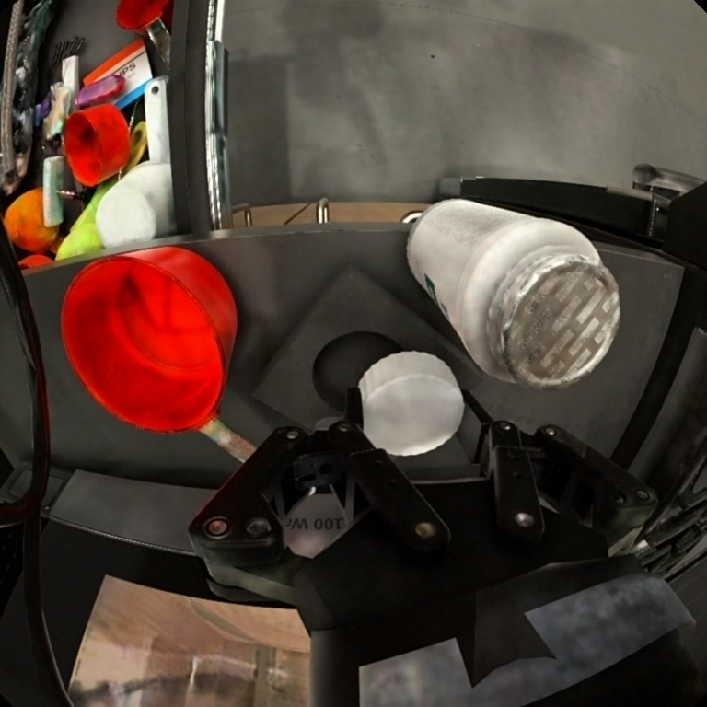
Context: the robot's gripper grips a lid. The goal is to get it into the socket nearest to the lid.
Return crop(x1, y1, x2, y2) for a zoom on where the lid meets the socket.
crop(260, 230, 560, 530)
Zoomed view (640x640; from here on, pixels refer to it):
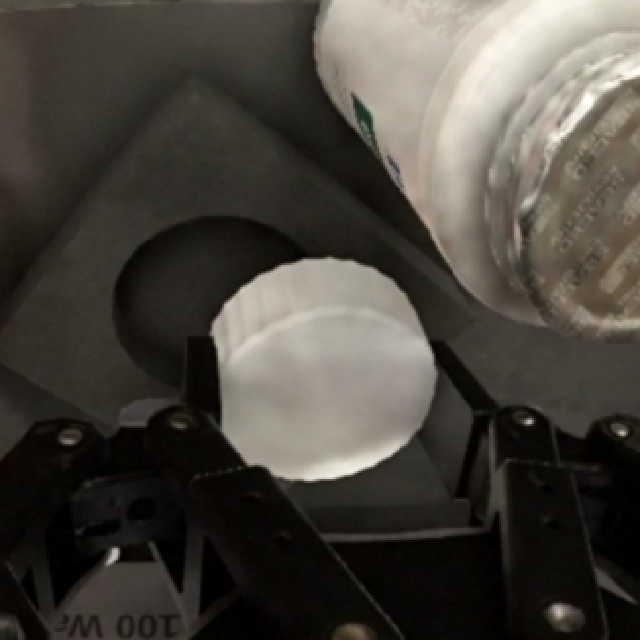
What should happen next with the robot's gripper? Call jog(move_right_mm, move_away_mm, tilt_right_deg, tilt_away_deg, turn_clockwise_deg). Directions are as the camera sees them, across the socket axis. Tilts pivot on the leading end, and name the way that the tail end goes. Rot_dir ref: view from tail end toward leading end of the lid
jog(-20.9, -8.2, 1, -1, 0)
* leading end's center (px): (314, 351)
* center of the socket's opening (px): (217, 311)
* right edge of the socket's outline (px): (322, 290)
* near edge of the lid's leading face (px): (299, 259)
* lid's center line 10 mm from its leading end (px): (320, 378)
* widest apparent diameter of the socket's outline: 211 px
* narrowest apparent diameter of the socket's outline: 177 px
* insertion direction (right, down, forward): [-0.04, -0.49, 0.87]
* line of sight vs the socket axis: 33 degrees
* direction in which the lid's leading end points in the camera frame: [-0.02, -0.50, 0.86]
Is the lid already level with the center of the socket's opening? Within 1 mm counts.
no
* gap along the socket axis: 13 mm
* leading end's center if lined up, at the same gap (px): (221, 341)
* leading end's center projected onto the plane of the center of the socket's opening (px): (305, 321)
